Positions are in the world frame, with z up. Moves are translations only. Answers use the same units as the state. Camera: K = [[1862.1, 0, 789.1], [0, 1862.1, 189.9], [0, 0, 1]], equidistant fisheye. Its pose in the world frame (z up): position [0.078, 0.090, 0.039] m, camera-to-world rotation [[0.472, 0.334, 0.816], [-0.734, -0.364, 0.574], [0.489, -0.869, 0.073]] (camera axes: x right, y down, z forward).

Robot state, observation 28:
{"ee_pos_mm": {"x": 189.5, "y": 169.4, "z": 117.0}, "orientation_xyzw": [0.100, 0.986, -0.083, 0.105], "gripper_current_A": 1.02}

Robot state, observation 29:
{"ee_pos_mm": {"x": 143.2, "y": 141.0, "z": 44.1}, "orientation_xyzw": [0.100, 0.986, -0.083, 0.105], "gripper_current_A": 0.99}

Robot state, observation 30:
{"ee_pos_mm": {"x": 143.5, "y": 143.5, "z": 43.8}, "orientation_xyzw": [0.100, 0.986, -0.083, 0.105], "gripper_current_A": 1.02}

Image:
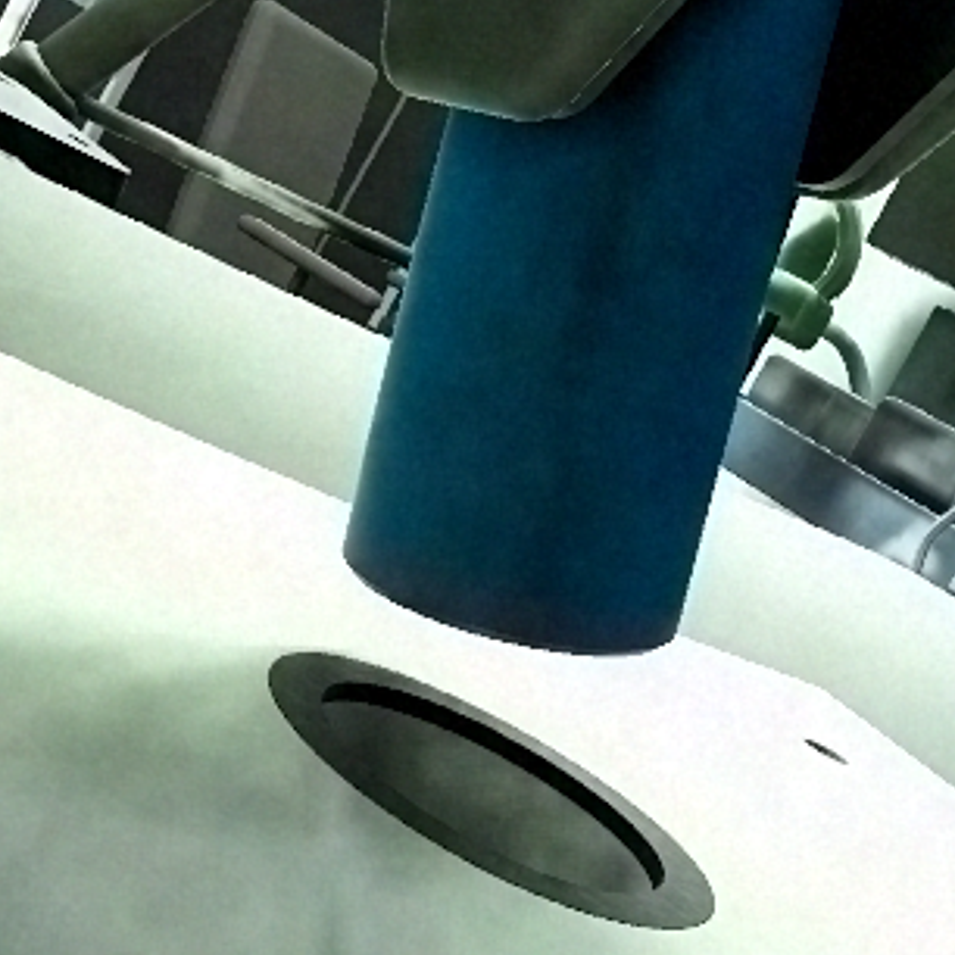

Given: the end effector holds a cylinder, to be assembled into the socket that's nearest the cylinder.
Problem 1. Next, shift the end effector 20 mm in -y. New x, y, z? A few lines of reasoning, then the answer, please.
Now at {"x": 143.5, "y": 143.5, "z": 43.8}
Move by {"x": 0.0, "y": -20.0, "z": 0.0}
x: 143.5 + 0.0 = 143.5
y: 143.5 - 20.0 = 123.5
z: 43.8 + 0.0 = 43.8
=> {"x": 143.5, "y": 123.5, "z": 43.8}
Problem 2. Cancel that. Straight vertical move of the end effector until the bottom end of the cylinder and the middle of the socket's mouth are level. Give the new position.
{"x": 143.5, "y": 143.5, "z": 37.1}
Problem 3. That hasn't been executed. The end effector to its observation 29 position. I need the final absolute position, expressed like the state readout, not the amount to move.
{"x": 143.2, "y": 141.0, "z": 44.1}
